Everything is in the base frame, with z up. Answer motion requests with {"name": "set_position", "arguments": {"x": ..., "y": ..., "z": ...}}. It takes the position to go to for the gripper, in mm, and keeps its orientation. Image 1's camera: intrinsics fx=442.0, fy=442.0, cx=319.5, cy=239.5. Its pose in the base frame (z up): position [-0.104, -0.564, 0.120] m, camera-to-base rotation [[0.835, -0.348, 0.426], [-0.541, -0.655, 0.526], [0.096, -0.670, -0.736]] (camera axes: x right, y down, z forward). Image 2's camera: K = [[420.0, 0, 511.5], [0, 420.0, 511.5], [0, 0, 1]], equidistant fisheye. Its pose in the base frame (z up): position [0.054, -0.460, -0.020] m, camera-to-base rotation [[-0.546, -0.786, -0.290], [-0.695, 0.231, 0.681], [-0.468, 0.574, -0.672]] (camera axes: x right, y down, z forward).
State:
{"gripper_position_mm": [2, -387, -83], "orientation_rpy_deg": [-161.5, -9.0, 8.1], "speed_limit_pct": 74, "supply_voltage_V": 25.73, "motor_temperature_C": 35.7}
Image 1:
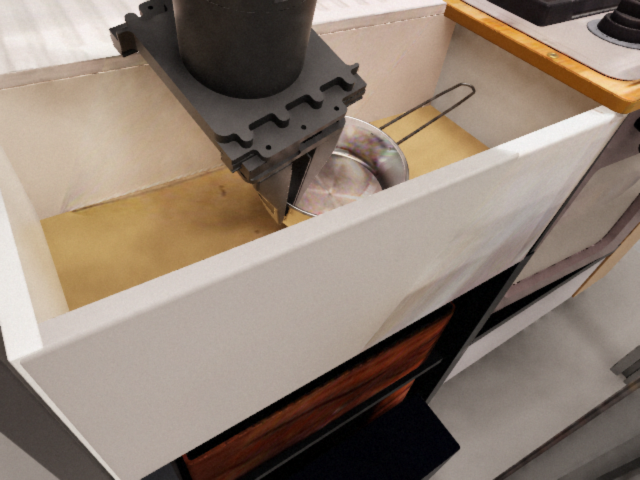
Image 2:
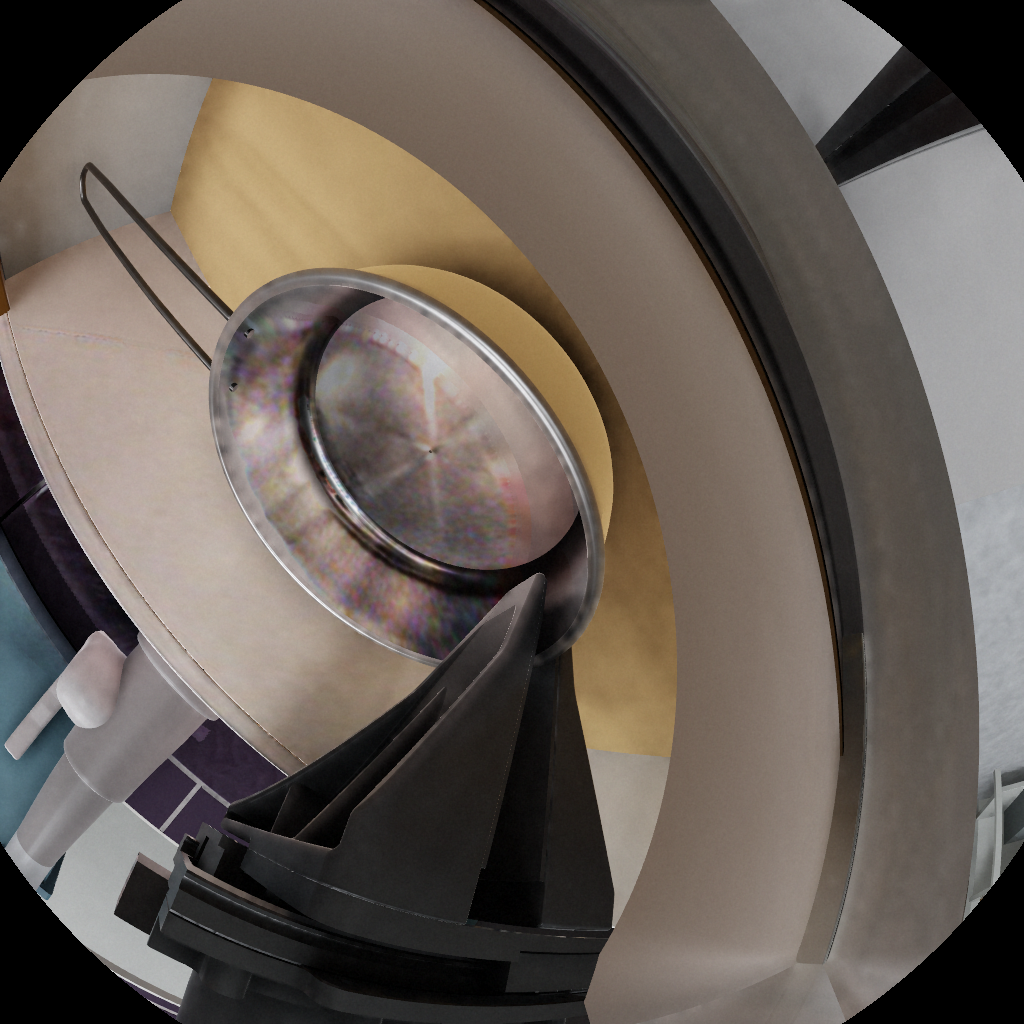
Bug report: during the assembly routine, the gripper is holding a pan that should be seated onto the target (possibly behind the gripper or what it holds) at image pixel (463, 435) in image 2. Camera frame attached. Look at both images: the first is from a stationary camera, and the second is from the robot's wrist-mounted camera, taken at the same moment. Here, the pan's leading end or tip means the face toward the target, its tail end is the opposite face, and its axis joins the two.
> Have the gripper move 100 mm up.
{"name": "set_position", "arguments": {"x": 2, "y": -387, "z": 17}}
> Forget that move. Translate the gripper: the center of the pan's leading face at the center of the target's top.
{"name": "set_position", "arguments": {"x": 0, "y": -387, "z": -95}}
